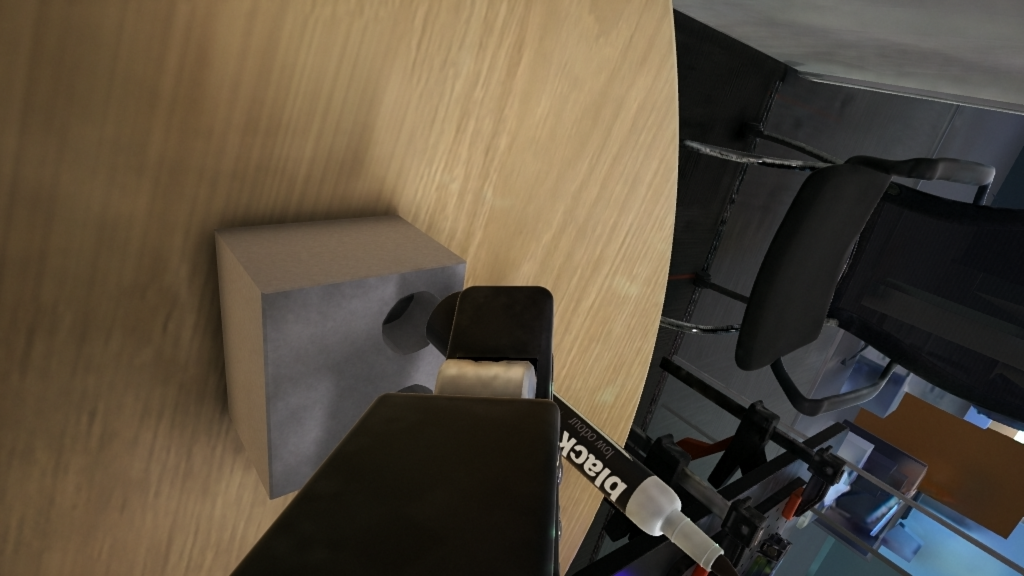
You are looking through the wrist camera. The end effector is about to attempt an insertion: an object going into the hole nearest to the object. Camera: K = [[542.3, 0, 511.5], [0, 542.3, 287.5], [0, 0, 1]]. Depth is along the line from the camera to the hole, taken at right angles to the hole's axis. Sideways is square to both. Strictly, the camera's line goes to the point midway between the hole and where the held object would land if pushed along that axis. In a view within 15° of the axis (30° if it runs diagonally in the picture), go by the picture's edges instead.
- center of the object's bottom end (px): (449, 317)
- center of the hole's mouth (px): (414, 323)
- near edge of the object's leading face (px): (436, 304)
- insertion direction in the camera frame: [-0.62, -0.41, 0.67]
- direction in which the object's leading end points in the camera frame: [-0.70, -0.49, 0.52]
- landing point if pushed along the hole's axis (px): (430, 301)
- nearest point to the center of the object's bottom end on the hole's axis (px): (432, 340)

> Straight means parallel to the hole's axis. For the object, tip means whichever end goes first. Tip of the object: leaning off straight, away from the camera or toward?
Toward

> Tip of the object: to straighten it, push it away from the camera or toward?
Away
